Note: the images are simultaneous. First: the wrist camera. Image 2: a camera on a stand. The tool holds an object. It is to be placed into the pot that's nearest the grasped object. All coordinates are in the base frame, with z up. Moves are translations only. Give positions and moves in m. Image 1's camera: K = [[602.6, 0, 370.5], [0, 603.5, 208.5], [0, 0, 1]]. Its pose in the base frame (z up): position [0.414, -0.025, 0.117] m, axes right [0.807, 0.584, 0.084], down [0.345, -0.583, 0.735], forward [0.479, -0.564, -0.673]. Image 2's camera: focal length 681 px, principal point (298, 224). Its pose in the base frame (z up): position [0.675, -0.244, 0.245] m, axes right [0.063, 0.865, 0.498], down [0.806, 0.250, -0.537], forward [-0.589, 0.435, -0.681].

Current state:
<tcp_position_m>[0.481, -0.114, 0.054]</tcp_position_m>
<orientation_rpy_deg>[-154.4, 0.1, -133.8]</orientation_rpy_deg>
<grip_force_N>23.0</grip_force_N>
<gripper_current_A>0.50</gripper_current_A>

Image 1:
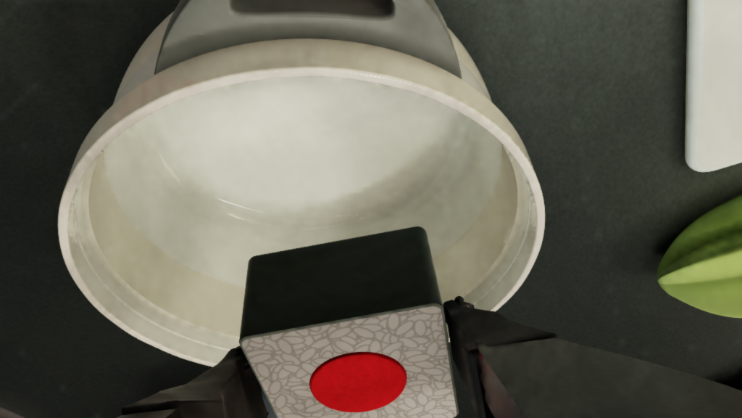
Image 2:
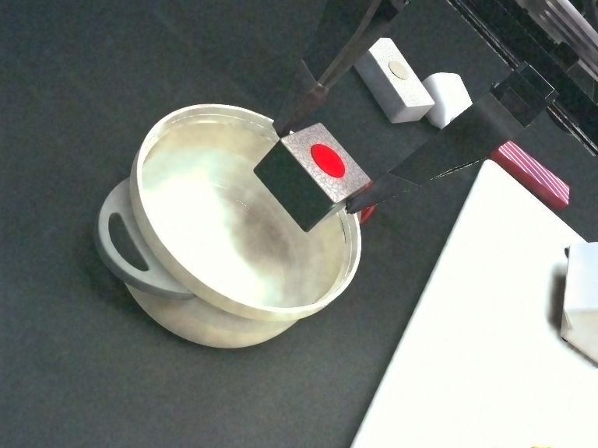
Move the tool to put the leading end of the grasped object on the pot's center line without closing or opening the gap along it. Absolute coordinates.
[0.479, -0.126, 0.054]
